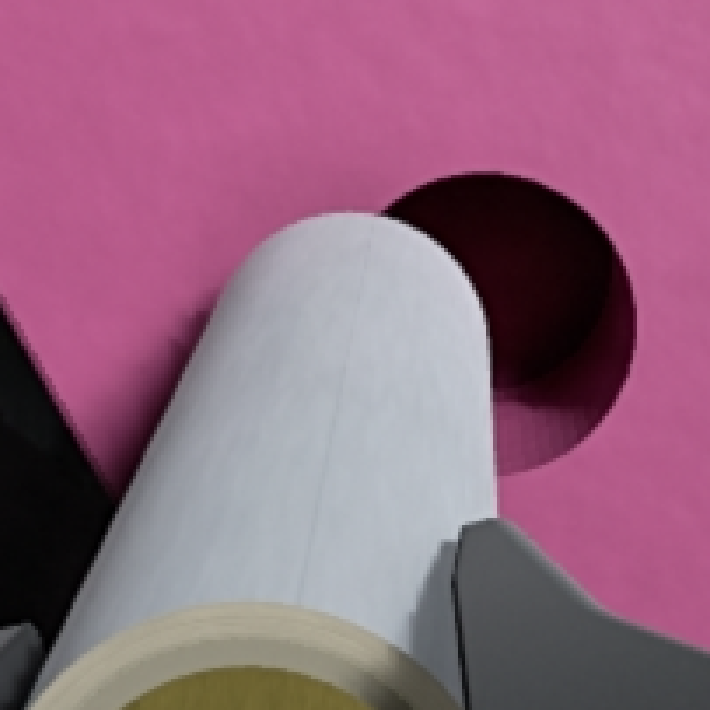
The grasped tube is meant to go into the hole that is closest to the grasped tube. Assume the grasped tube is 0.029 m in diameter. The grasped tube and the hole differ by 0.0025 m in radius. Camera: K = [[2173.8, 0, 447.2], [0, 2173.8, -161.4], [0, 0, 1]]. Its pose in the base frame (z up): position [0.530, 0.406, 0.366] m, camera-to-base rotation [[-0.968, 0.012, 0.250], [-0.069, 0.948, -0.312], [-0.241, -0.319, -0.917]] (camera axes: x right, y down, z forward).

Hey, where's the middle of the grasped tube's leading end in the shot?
(348, 351)

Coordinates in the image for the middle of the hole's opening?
(484, 324)

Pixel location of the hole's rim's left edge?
(331, 324)

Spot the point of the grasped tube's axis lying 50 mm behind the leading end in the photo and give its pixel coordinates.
(318, 506)

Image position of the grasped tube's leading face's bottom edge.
(349, 489)

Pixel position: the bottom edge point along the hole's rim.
(484, 477)

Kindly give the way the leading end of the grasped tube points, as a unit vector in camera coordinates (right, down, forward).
[0.00, -0.02, 1.00]

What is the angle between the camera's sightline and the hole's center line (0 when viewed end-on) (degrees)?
13 degrees

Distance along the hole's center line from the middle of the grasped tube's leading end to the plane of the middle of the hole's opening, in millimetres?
Can't tell exactly when looking along the axis: probably 1 to 27 mm. A look from the side would settle it.

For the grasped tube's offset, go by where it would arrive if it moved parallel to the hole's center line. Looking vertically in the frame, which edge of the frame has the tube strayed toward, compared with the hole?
The top edge

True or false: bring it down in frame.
True

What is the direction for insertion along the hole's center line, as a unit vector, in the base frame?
[0.25, -0.31, -0.92]

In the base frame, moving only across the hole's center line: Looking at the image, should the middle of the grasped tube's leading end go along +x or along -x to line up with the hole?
-x

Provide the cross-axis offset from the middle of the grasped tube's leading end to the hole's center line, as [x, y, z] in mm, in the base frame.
[-13.9, -0.3, -3.6]

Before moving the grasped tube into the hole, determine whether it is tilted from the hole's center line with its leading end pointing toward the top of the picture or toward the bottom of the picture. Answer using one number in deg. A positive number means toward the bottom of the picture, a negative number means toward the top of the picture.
-1

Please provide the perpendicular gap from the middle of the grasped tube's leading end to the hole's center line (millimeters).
14.3 mm
